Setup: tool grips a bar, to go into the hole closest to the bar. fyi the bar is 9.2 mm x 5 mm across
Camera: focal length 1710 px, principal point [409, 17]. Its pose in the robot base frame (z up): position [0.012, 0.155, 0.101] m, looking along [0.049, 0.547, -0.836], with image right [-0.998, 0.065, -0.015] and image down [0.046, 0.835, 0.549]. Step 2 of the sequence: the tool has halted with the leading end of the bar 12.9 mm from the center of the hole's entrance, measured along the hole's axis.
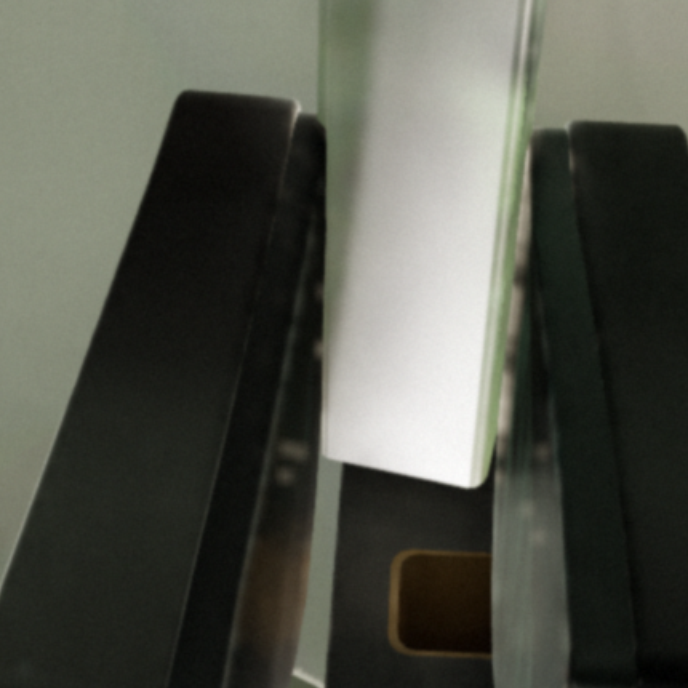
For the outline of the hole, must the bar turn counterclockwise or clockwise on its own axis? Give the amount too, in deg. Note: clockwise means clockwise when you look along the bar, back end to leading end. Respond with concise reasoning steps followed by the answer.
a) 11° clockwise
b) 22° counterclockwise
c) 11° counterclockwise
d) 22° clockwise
Across its leading end, its midline runs from [323, 422] to [492, 457]
Matched to the hole, that would run from [320, 435] to [493, 444]
So it's rolled about 11° clockwise
Answer: c

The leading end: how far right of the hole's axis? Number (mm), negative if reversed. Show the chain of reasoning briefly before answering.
Leading end at [407, 440], hole at [493, 604]
Gap along the axis ≈ 12.9 mm
Pushed straight in, it lands at [399, 597]
Its miss has a component of 93.8 px left
Scale that way ≈ 17.49 px/mm
Offset = 93.8 / 17.49 = 5.4 mm
Answer: -5.4

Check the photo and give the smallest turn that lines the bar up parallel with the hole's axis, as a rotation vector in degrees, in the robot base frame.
[6, -1, 0]

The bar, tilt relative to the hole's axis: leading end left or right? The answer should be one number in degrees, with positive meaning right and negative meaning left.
-1

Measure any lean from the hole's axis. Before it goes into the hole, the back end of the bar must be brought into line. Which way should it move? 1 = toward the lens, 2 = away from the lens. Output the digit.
2

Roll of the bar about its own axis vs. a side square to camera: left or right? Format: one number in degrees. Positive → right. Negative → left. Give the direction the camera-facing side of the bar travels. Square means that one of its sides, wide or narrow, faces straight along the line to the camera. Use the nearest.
-10

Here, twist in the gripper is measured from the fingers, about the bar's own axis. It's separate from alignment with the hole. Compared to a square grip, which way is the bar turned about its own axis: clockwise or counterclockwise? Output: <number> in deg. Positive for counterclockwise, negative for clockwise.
-11

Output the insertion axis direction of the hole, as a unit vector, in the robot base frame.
[0.10, 1.00, 0.00]

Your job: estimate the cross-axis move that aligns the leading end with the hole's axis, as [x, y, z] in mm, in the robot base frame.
[-5.3, 0.5, 0.3]
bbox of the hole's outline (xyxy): [396, 553, 591, 658]
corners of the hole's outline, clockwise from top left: [400, 553], [584, 561], [591, 658], [396, 649]
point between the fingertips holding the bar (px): [415, 264]
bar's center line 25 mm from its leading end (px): [428, 88]
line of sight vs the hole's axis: 38°
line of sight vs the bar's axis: 37°
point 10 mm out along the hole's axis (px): [504, 484]
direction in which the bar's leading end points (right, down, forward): [-0.04, 0.77, 0.63]
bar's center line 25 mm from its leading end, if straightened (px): [425, 52]
